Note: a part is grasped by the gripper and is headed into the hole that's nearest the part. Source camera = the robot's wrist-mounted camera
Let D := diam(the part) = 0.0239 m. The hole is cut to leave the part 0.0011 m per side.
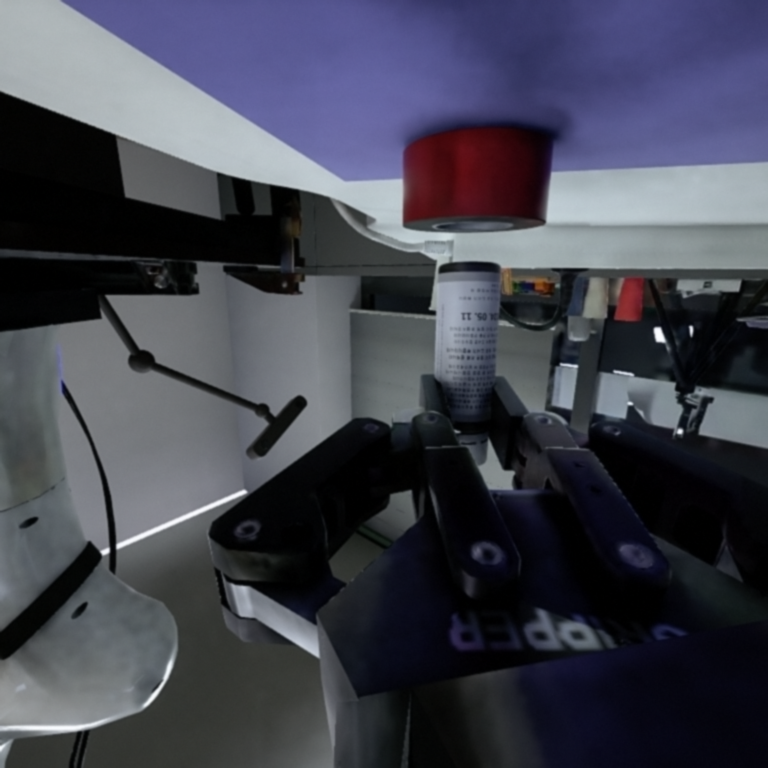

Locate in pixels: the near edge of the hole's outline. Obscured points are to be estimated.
(472, 222)

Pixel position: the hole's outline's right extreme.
(509, 226)

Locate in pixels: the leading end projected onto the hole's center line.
(469, 264)

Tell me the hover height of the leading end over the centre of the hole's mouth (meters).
0.014

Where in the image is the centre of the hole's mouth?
(472, 226)

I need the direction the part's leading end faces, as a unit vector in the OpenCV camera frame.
[0.01, -0.98, -0.18]

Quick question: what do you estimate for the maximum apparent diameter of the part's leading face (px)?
63

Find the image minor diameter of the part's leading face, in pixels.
7

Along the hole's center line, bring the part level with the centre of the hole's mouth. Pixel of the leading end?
(471, 226)

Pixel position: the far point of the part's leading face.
(469, 267)

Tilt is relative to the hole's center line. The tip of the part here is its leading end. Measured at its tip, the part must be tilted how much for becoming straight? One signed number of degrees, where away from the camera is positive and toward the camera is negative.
-5°

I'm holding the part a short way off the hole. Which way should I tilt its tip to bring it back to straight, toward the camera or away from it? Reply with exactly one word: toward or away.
toward

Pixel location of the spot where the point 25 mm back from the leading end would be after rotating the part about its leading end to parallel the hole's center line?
(465, 329)

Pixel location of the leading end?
(469, 264)

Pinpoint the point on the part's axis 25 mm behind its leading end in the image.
(466, 330)

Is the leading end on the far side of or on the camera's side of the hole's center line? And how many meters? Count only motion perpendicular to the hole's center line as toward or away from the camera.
Can't tell exactly from this view: somewhere between 0.007 m to the camera's side and 0.008 m to the far side. I'd look again from closer, or from another side.

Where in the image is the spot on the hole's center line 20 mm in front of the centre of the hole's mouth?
(468, 281)

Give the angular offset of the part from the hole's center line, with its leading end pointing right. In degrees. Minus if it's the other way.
-1
